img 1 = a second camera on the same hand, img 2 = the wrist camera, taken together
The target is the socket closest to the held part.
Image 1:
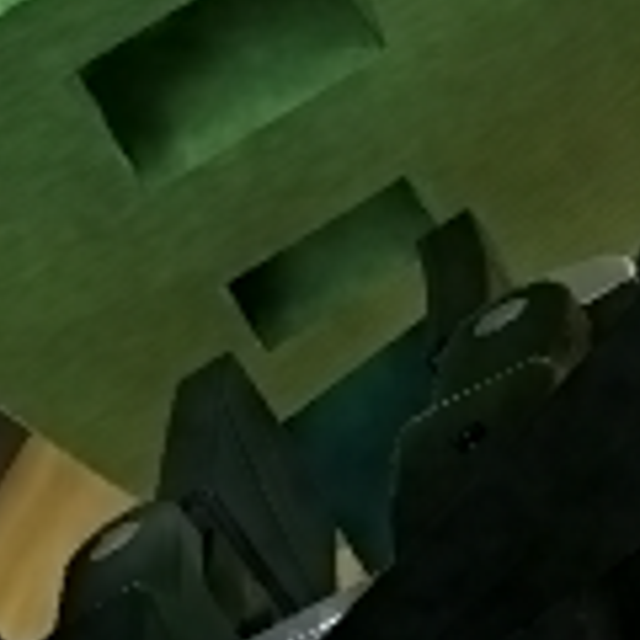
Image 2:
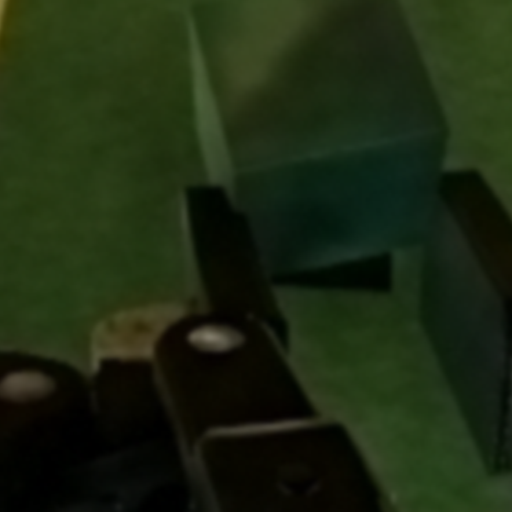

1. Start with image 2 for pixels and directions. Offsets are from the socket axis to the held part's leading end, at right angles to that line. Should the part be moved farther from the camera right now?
Yes

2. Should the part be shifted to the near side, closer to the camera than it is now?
No

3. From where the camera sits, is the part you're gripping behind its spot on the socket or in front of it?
In front

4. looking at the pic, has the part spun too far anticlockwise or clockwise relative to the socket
anticlockwise

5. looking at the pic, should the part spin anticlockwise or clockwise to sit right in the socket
clockwise

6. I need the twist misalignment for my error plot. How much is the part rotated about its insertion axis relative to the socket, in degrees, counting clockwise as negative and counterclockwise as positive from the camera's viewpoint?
17°
